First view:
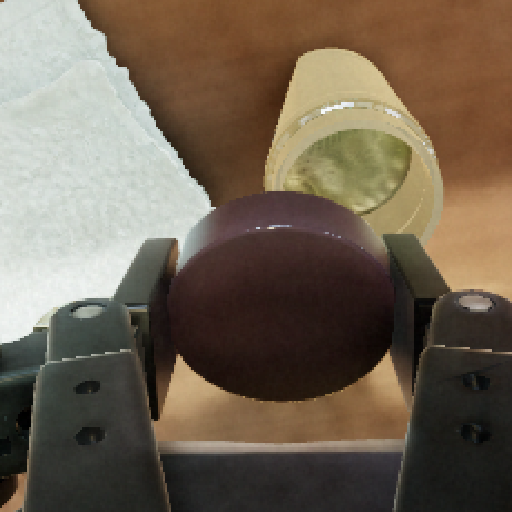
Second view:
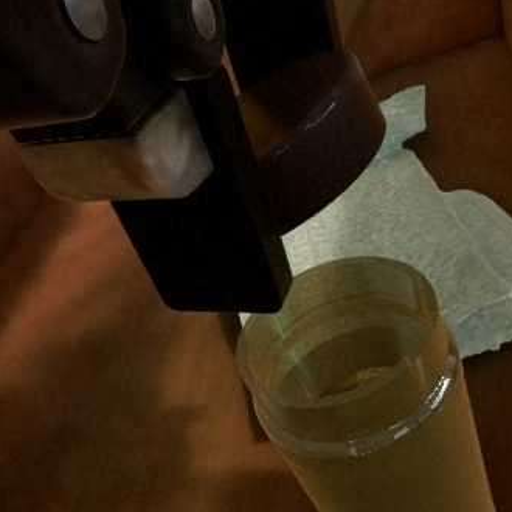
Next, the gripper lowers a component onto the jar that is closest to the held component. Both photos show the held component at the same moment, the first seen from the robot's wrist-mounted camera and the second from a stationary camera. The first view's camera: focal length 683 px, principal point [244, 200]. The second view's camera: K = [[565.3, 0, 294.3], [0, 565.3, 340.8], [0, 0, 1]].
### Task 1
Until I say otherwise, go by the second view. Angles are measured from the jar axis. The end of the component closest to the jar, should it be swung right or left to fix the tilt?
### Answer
It should be swung left.

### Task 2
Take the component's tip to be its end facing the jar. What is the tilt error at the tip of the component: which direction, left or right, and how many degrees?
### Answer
Right, 10°

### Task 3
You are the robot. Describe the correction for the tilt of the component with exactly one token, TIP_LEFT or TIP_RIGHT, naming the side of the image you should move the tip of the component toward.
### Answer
TIP_LEFT

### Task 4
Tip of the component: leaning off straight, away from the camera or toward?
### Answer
Toward

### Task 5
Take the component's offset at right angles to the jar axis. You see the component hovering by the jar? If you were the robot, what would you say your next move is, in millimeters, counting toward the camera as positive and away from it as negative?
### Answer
+19.5 mm

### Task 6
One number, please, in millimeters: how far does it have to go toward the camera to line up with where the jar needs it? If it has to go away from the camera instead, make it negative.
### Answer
+19.5 mm
